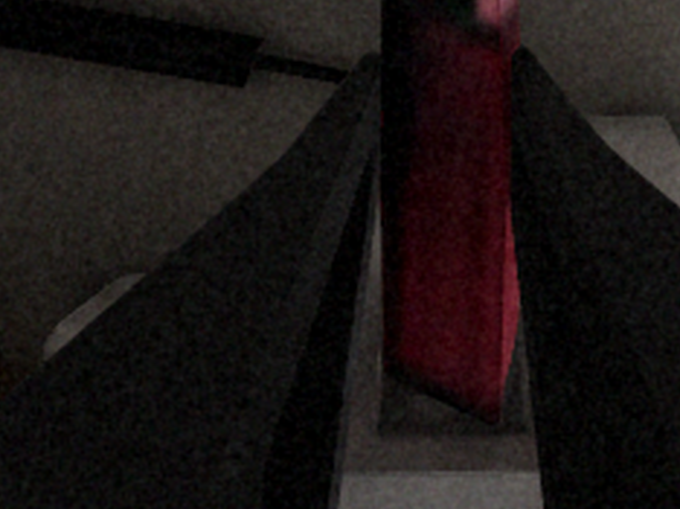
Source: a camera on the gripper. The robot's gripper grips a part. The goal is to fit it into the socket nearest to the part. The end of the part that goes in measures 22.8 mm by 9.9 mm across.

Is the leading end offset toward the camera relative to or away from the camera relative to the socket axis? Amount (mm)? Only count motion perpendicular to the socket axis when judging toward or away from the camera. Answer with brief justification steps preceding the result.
Leading end at [450, 377], socket at [450, 388]
Gap along the axis ≈ 4.6 mm
Pushed straight in, it lands at [450, 399]
Its miss has a component of 11.5 px toward the camera
Scale that way ≈ 5.77 px/mm
Offset = 11.5 / 5.77 = 2.0 mm
=> toward, 2.0 mm
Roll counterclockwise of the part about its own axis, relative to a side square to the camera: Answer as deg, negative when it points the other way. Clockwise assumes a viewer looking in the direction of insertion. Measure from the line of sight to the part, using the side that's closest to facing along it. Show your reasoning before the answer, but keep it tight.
Across its leading end, its midline runs from [395, 353] to [508, 404]
Square to the camera, that would run from [388, 379] to [511, 376]
So it's rolled about 25° clockwise
=> -25
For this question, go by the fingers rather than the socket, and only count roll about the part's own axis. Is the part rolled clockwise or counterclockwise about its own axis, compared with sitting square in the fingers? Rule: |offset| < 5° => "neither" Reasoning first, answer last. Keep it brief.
Across its leading end, its midline runs from [395, 353] to [508, 404]
Square in the fingers, that would run from [388, 379] to [511, 376]
So it's rolled about 24° clockwise
=> clockwise
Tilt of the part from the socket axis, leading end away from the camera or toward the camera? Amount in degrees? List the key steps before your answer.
If it were straight, the part would be seen about 40° from end-on
It's seen about 40° from end-on
Its rear end leans 40 - 40 = 0°
=> 0°
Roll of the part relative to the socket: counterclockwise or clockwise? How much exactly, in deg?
clockwise, 24°
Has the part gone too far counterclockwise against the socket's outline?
No
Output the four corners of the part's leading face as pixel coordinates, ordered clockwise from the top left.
[408, 330], [517, 377], [499, 433], [382, 378]
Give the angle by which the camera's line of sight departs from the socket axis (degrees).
39°
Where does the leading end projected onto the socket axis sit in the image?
[450, 366]
